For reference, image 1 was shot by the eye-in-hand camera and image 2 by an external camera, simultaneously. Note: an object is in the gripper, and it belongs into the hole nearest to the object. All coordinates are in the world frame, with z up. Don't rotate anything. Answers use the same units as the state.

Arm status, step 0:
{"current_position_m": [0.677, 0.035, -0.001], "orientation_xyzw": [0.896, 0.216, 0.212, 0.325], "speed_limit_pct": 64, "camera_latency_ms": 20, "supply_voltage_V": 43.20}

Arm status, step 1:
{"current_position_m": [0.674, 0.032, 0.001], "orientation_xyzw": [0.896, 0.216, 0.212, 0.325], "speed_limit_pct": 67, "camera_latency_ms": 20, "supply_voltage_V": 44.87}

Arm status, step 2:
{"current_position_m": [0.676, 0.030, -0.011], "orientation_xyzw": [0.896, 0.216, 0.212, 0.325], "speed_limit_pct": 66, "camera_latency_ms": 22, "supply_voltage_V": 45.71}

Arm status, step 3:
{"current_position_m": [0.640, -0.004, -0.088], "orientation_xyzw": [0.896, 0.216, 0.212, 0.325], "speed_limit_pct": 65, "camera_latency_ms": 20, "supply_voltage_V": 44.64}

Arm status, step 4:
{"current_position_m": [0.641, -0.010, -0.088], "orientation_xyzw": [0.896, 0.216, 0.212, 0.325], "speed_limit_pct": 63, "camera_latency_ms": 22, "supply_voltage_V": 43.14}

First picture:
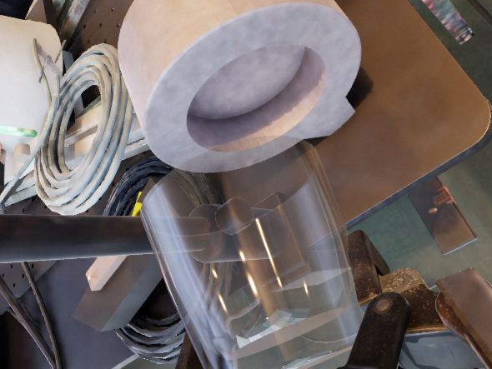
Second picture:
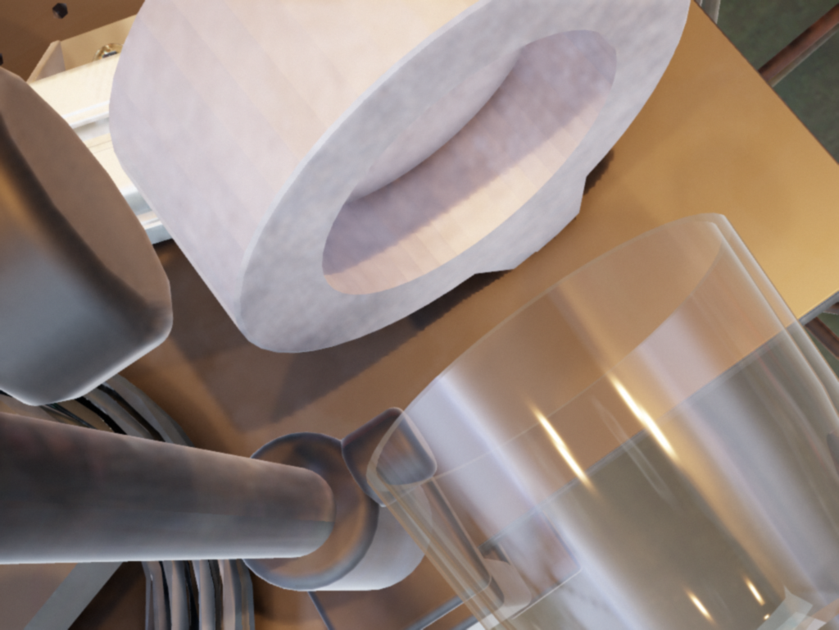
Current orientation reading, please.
[0.896, 0.216, 0.212, 0.325]

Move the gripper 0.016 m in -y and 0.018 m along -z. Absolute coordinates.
[0.641, -0.026, -0.106]

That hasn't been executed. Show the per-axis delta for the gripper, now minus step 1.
[-0.033, -0.042, -0.089]

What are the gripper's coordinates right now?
[0.641, -0.010, -0.088]
